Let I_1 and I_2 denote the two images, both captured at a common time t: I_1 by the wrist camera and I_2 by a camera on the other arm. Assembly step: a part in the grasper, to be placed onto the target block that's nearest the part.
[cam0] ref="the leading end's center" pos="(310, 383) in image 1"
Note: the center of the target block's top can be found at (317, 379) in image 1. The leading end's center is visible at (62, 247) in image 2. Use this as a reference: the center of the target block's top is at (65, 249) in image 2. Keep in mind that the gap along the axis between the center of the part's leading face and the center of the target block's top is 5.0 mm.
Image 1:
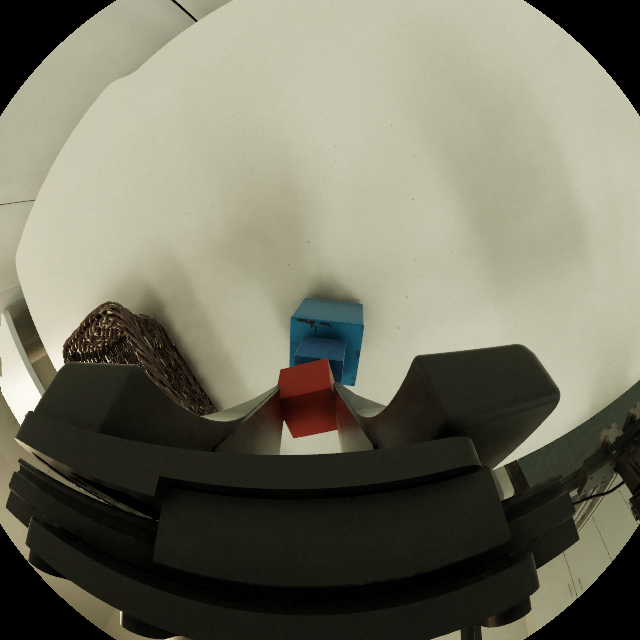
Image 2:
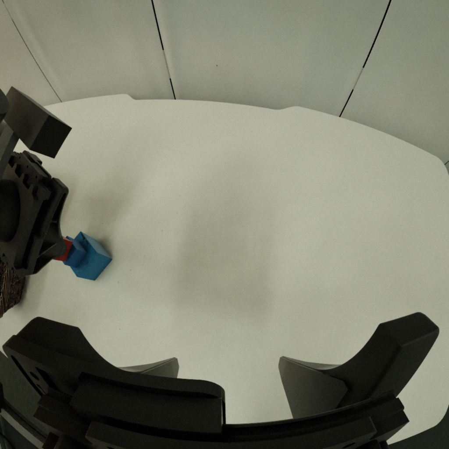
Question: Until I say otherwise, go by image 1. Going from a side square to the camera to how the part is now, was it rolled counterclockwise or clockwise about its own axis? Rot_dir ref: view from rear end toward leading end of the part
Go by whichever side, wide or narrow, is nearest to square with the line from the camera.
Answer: counterclockwise
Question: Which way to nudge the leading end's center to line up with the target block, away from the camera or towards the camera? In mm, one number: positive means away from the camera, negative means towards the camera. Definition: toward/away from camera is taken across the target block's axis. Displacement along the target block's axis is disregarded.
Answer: -0.9
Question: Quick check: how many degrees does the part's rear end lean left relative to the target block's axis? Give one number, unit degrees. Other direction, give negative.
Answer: -10
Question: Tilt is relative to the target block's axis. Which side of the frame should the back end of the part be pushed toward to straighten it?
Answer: Left
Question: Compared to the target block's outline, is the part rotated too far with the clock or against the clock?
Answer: against
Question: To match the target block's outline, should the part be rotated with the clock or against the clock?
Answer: with
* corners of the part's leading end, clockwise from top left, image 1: (279, 369), (327, 357), (339, 396), (295, 406)
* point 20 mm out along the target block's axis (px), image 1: (311, 399)
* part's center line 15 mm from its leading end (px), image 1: (310, 399)
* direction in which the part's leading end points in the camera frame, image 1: [-0.03, -0.36, 0.93]
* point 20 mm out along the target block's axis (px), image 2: (56, 246)
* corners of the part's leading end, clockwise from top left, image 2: (59, 233), (73, 242), (65, 261), (51, 252)
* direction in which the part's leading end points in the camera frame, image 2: [-0.11, 0.23, 0.97]
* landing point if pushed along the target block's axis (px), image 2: (64, 248)
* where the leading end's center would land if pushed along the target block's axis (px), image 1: (311, 378)
